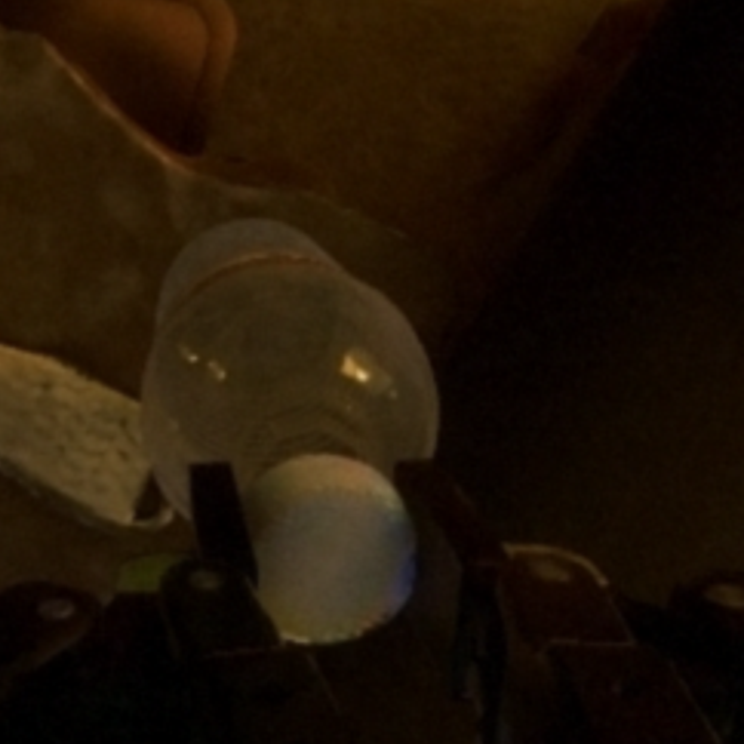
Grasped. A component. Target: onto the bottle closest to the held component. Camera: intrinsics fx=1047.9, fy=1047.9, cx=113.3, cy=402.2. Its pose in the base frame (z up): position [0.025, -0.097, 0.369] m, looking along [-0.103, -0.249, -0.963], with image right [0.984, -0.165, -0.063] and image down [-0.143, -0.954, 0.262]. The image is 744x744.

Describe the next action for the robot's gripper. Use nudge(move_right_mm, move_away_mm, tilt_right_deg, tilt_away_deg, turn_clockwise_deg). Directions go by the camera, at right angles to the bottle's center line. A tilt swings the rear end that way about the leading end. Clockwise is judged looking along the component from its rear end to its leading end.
nudge(1.9, -0.7, -1, -9, 0)
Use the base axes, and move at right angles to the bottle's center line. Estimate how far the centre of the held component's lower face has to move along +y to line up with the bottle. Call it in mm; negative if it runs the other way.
1.0
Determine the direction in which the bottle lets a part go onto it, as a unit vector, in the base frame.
[0.00, 0.00, -1.00]
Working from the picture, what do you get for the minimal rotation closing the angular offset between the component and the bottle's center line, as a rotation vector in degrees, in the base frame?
[-9, -2, 0]
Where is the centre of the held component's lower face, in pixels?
(315, 534)
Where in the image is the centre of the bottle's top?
(311, 485)
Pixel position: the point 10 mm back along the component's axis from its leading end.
(327, 568)
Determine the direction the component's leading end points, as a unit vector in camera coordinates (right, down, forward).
[0.00, -0.40, 0.92]
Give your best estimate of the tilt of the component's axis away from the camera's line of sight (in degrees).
32°
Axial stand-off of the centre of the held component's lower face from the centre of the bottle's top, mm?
20.0 mm
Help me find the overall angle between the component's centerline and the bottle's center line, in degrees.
9°
